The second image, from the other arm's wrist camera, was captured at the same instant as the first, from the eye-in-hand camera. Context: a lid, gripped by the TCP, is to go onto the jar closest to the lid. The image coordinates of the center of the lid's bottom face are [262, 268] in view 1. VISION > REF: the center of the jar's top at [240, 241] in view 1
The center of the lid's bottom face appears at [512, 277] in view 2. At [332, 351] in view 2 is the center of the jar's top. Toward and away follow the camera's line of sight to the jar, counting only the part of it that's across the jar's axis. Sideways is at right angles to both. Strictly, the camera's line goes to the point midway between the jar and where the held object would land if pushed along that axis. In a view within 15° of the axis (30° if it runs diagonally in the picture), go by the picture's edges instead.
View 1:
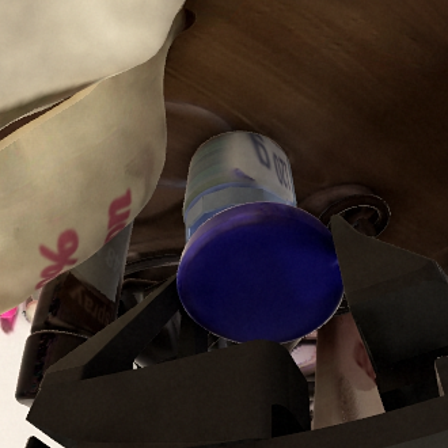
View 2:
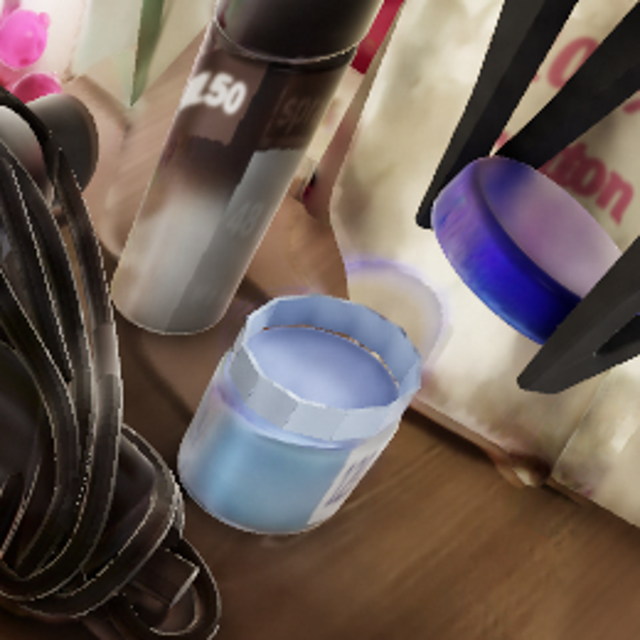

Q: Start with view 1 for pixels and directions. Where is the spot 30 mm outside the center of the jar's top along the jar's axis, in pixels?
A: [240, 296]
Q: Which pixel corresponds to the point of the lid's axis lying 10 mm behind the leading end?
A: [262, 286]
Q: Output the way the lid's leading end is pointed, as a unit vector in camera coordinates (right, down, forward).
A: [0.05, -0.57, 0.82]
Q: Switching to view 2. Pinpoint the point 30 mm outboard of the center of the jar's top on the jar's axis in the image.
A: [388, 257]
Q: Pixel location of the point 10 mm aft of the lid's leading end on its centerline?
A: [548, 244]
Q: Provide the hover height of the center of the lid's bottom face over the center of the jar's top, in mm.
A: 34.8 mm
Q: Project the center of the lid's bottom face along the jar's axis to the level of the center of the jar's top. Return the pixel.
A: [433, 386]
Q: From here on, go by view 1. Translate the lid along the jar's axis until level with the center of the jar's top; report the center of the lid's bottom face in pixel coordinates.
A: [259, 199]
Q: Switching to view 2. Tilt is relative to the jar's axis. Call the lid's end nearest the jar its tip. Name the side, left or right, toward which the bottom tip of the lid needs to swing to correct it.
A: right
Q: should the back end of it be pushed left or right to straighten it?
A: left
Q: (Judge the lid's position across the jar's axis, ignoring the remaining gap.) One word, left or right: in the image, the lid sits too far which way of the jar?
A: right
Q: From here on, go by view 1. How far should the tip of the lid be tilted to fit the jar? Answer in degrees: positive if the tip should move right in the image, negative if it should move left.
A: -3°
